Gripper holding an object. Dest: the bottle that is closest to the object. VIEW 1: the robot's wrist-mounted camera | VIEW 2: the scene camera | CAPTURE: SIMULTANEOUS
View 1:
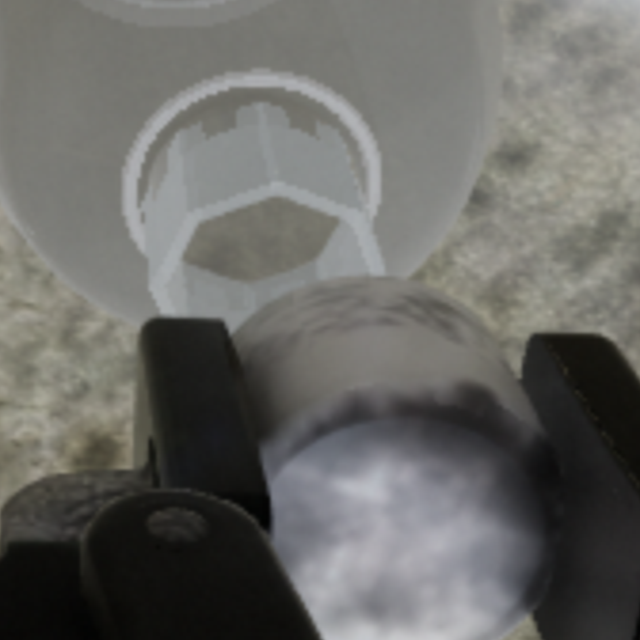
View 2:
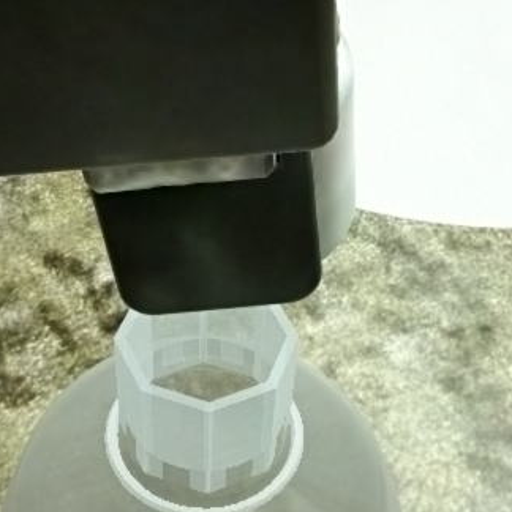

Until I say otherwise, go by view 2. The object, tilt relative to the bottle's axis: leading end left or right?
Right
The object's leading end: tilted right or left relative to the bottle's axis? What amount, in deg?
6 degrees right
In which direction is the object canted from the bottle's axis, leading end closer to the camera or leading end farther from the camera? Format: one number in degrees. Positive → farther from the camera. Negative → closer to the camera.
-1
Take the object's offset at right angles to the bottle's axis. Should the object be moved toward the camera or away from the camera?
toward the camera
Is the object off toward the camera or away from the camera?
away from the camera
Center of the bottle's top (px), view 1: (269, 288)
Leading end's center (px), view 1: (354, 419)
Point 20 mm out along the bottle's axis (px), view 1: (289, 396)
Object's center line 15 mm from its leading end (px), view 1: (381, 500)
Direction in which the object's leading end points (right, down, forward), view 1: [0.06, -0.43, 0.90]
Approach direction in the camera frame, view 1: [0.07, -0.52, 0.85]
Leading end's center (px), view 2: (236, 201)
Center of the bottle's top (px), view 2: (206, 336)
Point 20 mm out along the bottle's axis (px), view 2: (206, 228)
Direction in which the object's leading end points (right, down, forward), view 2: [0.08, 0.64, 0.76]
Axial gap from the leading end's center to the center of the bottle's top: 17.9 mm
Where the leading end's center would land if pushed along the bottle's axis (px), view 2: (233, 297)
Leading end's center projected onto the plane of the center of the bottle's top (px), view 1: (331, 321)
